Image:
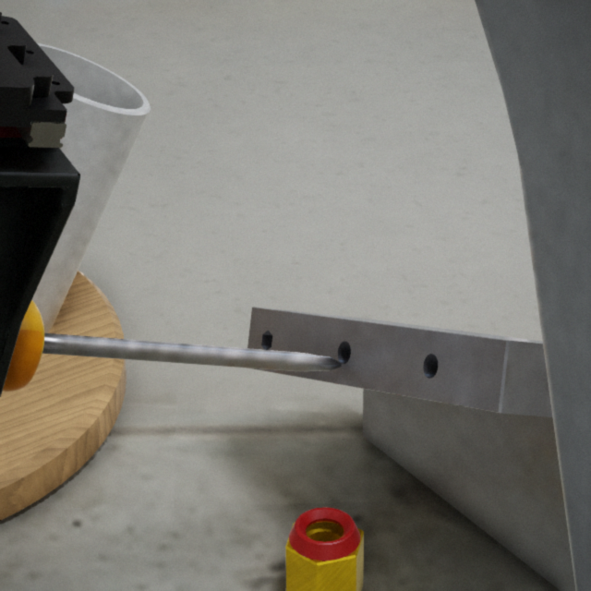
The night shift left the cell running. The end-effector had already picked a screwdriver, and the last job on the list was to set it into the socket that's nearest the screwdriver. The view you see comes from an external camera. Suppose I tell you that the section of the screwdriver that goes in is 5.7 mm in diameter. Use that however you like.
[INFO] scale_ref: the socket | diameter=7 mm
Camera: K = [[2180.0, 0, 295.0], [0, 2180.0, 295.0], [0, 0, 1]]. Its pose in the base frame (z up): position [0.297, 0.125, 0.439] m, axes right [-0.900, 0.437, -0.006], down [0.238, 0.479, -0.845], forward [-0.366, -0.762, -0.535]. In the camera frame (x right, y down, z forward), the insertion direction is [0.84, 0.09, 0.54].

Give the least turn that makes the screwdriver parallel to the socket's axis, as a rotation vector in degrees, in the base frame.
[0, -1, 1]
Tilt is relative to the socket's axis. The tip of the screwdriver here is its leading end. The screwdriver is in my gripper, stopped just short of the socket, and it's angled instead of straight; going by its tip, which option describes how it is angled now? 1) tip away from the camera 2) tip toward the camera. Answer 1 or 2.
2
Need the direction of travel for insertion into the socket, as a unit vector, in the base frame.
[-0.93, 0.00, -0.37]
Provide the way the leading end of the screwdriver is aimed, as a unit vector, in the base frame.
[-0.94, 0.02, -0.35]
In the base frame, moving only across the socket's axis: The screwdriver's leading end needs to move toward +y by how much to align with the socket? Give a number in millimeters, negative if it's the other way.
-1
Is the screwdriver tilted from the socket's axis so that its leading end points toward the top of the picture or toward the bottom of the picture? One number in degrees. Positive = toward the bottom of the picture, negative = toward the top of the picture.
-0.6
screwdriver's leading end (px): [341, 365]
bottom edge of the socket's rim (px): [343, 364]
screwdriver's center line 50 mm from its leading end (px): [195, 353]
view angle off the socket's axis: 56.0 degrees
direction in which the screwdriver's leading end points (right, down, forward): [0.85, 0.08, 0.51]
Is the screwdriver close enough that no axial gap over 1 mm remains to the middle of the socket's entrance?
yes
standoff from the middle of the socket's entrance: 0 mm
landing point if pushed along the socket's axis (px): [342, 365]
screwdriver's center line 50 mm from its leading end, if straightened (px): [197, 352]
